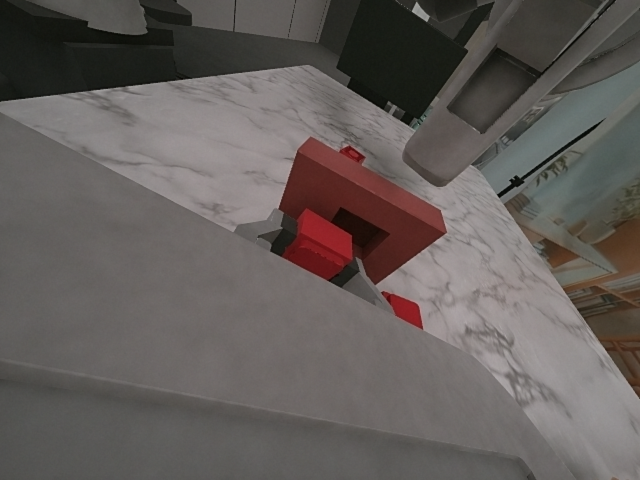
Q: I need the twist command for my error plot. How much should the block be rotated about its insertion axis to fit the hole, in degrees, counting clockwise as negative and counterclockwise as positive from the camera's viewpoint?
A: 11°

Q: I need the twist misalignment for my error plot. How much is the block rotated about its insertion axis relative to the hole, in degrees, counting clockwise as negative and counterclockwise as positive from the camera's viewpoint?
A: -11°

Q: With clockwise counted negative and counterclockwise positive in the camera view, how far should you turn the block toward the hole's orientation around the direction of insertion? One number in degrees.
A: +11°

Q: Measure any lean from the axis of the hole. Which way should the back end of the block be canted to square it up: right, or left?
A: It should be canted left.

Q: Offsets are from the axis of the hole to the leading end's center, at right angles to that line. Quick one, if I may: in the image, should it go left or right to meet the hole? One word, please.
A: right
